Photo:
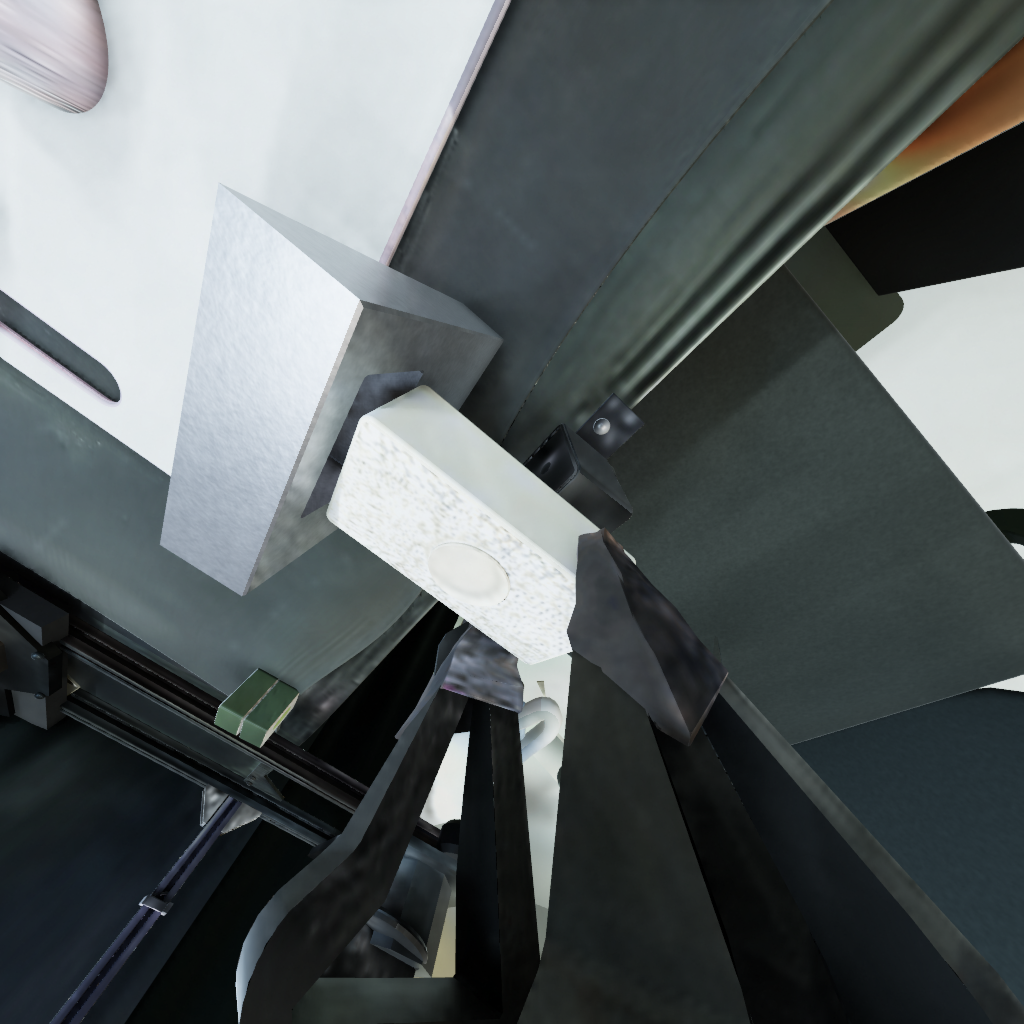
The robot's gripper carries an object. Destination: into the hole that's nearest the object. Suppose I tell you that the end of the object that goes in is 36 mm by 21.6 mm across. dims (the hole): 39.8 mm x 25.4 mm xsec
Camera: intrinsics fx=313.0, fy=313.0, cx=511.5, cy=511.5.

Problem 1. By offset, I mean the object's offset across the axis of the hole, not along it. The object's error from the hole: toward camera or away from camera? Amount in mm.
Toward camera, 3 mm.
